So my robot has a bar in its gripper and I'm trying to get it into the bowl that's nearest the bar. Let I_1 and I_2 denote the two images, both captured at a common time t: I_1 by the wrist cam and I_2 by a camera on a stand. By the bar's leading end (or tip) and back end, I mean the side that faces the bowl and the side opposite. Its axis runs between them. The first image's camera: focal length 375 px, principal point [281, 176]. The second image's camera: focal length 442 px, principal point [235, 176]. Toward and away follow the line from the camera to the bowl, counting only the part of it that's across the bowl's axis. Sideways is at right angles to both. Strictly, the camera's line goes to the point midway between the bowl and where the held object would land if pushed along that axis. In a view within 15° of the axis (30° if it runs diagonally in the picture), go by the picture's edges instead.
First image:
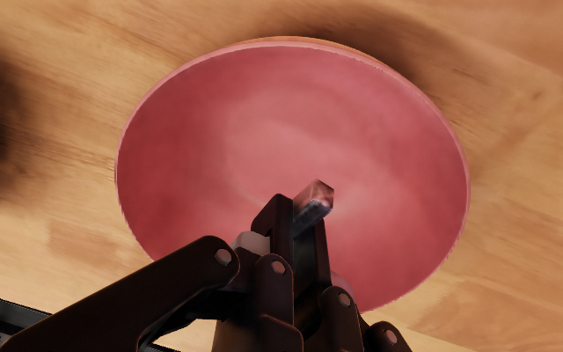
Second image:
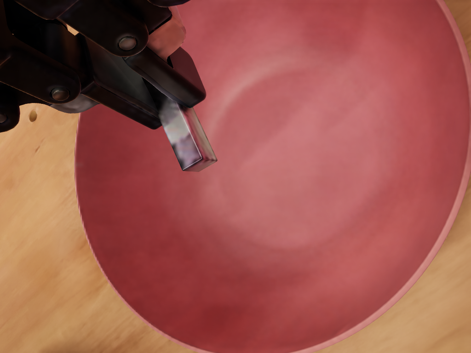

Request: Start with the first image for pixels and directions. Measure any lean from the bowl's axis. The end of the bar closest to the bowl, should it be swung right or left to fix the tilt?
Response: It should be swung left.

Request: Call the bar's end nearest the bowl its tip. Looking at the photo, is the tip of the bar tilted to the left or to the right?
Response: To the right.

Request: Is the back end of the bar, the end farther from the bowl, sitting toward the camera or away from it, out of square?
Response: Away from it

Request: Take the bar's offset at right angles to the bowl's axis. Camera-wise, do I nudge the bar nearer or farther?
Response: farther
